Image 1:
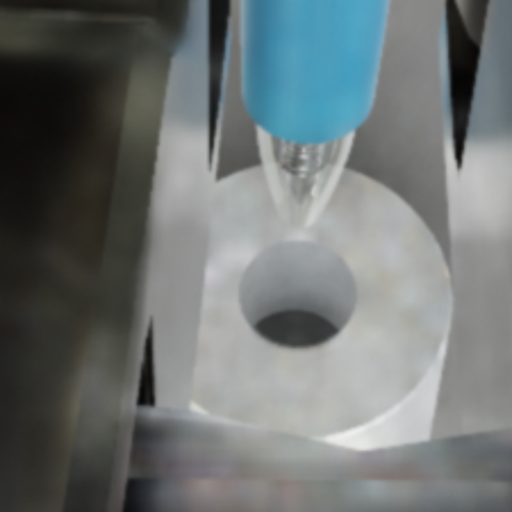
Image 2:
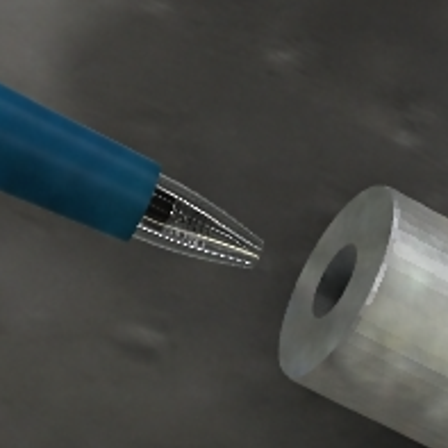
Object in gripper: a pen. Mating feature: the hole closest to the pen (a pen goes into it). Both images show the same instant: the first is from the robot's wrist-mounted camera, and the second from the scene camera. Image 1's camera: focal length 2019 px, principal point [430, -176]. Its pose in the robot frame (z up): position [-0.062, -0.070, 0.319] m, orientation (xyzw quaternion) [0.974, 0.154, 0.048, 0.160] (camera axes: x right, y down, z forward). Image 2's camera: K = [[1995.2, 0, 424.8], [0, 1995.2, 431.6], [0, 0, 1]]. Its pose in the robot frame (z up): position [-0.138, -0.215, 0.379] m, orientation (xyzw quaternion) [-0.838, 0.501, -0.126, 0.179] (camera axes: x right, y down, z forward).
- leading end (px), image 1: [299, 209]
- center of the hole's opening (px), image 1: [297, 293]
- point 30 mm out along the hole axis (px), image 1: [309, 92]
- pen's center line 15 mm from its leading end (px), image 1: [308, 87]
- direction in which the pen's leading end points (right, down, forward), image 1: [-0.09, 0.73, 0.68]
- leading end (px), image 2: [257, 255]
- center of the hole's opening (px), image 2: [334, 280]
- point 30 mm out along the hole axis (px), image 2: [107, 164]
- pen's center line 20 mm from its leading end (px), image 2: [99, 183]
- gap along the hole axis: 9.1 mm
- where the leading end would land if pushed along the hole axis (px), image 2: [323, 289]
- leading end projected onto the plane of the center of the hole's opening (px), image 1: [296, 265]
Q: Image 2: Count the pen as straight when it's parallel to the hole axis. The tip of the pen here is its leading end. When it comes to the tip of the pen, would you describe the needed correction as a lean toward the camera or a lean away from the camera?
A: Away
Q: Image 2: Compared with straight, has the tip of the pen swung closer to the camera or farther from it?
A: closer
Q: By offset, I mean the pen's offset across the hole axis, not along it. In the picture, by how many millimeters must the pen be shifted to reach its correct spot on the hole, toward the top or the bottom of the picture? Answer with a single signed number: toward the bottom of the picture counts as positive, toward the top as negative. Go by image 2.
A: -1.4 mm
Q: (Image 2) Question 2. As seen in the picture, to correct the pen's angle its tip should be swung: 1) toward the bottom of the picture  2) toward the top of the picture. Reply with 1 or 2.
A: 1
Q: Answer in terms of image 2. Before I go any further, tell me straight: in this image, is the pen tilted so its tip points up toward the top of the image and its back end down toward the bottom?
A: Yes
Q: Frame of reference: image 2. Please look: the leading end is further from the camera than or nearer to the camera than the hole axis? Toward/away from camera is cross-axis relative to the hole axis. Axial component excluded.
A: further
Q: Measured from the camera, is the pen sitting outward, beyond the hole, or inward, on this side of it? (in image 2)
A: Outward
